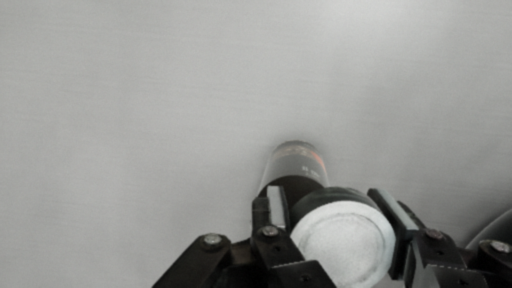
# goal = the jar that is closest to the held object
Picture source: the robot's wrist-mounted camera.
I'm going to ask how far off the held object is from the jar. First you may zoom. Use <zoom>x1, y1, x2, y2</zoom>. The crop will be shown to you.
<zoom>190, 38, 440, 288</zoom>
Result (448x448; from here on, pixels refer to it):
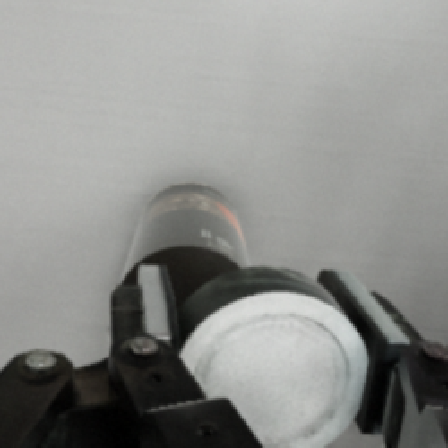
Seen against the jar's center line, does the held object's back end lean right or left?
right
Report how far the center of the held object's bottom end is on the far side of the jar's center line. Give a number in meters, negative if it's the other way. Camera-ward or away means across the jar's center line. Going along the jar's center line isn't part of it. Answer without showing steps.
-0.0049
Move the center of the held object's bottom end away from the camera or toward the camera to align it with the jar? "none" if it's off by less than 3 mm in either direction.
away
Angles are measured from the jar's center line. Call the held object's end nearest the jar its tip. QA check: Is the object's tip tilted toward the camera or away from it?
The tip is tilted 8° toward the camera.
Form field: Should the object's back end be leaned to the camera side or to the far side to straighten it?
The back end should be leaned 8° to the camera side.
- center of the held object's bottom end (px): (256, 349)
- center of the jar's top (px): (186, 316)
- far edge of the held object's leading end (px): (259, 425)
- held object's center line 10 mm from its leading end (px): (267, 376)
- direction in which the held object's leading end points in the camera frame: [-0.04, -0.32, 0.95]
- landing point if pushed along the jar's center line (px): (244, 295)
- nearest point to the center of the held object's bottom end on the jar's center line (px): (185, 373)
